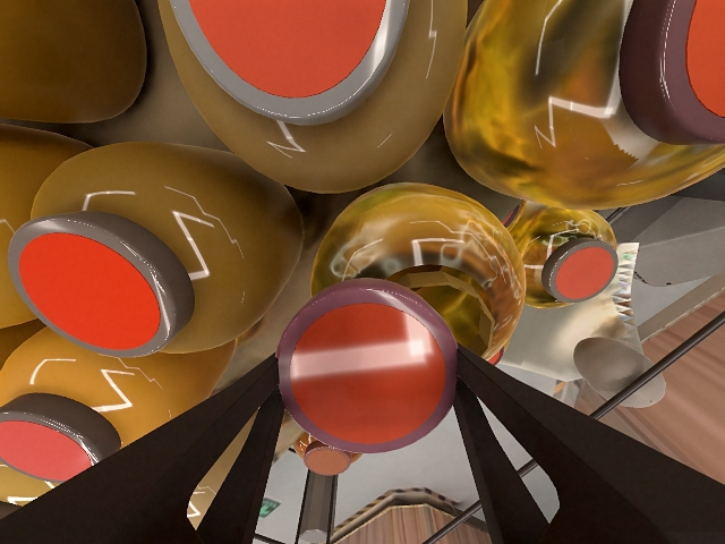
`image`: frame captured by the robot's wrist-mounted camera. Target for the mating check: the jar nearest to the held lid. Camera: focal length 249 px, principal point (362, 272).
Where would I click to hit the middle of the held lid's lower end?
(367, 357)
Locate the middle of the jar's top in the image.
(429, 339)
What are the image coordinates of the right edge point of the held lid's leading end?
(448, 342)
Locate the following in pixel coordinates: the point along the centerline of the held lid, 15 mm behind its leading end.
(367, 377)
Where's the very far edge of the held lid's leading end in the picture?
(382, 427)
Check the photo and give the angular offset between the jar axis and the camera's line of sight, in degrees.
41 degrees
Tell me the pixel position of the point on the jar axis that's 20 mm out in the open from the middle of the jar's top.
(440, 371)
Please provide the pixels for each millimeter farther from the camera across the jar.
1.6
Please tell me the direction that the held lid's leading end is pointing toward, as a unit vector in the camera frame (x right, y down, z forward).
[0.01, -0.18, 0.98]
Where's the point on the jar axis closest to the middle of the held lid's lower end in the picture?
(435, 356)
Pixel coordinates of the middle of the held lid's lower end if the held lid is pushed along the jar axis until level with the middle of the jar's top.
(367, 340)
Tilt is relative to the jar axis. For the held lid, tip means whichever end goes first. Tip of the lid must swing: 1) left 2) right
2
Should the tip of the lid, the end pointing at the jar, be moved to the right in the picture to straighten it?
Yes
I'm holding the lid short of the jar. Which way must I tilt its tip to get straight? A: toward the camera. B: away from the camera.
A
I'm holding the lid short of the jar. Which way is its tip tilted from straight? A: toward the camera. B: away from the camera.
B
